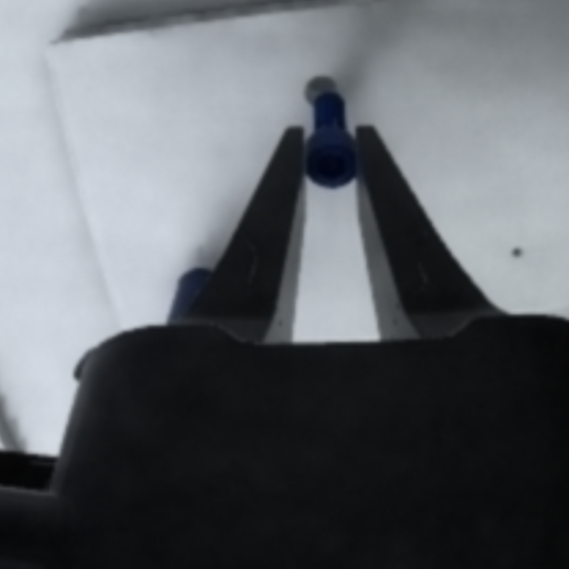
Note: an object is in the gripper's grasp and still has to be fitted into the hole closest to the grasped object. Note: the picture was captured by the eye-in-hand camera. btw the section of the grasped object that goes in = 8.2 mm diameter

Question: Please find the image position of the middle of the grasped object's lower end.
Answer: [328, 104]
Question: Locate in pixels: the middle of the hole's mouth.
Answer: [321, 92]
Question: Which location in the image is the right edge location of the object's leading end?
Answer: [344, 103]
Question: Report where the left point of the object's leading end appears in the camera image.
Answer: [313, 104]
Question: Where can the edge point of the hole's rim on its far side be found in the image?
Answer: [322, 108]
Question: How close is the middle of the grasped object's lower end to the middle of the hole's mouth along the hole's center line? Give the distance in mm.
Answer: 2.0 mm
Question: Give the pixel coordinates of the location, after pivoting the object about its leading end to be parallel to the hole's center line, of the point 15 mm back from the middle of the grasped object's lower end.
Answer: [329, 123]
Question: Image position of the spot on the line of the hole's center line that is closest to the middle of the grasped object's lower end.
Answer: [321, 94]
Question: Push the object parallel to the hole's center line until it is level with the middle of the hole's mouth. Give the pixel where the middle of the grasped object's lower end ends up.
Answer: [328, 101]
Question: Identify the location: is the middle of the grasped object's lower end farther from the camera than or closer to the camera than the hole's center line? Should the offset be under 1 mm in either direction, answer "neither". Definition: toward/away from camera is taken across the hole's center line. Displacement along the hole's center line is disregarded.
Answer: Farther
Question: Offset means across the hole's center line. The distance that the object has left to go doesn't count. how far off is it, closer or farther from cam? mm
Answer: farther, 2.6 mm
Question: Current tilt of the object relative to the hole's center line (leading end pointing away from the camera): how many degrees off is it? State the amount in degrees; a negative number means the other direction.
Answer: -12
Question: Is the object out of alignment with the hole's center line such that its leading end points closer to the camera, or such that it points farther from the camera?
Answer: Closer
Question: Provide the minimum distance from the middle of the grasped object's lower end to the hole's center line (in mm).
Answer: 3.1
